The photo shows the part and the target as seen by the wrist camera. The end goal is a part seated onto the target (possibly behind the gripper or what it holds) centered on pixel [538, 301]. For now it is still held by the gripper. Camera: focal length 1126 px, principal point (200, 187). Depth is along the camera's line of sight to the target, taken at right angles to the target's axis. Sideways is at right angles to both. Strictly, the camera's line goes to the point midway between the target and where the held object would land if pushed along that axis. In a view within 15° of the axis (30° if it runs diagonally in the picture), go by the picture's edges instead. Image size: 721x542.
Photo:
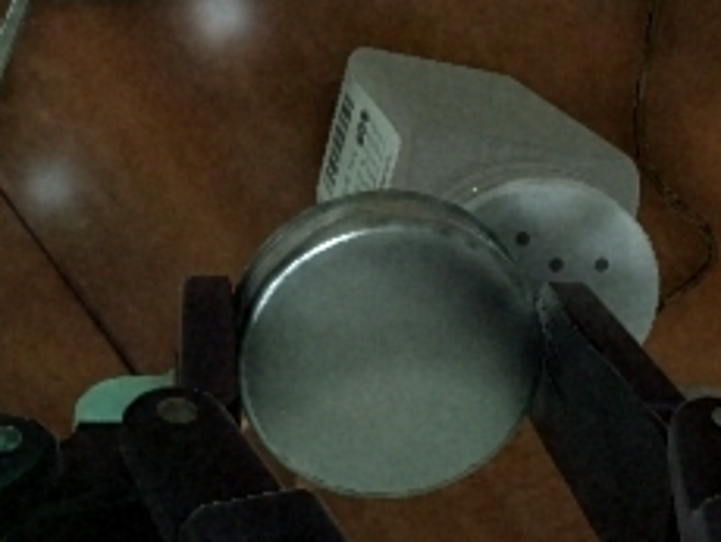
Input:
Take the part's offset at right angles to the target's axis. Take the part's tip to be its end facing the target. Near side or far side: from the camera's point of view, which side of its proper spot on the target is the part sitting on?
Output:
Near side

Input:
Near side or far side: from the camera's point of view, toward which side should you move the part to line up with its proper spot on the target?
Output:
Far side

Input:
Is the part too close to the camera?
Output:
Yes.

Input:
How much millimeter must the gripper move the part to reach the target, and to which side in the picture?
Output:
23.5 mm to the right

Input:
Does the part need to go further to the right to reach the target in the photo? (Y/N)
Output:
Y

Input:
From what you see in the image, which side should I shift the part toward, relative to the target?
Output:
The right
